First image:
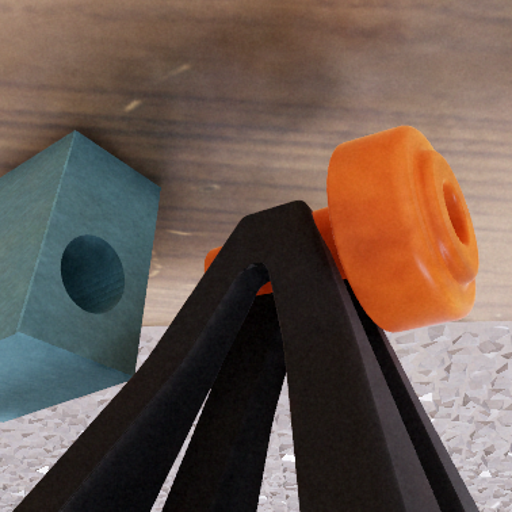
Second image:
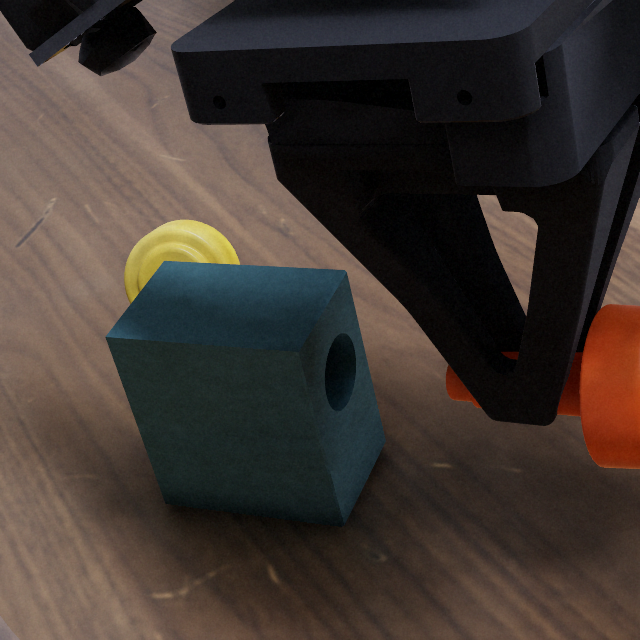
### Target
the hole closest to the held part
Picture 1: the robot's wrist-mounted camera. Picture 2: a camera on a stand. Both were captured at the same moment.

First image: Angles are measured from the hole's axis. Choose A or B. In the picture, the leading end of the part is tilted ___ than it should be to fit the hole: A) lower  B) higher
B
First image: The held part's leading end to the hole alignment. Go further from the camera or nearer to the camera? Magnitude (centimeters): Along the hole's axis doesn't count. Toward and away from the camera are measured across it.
Nearer, 0.11 cm
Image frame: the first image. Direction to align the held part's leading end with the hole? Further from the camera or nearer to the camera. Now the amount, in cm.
Nearer, 0.11 cm
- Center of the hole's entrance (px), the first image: (94, 273)
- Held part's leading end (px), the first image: (217, 272)
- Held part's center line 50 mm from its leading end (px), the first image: (455, 212)
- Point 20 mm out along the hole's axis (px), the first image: (156, 244)
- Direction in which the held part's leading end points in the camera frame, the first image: [-0.83, 0.32, 0.46]
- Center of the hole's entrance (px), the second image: (340, 372)
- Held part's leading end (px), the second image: (454, 378)
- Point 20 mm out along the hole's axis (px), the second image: (420, 378)
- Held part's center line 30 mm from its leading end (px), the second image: (585, 384)
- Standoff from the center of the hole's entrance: 3.15 cm
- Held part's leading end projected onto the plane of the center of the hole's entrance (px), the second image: (323, 367)
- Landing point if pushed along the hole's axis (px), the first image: (113, 314)
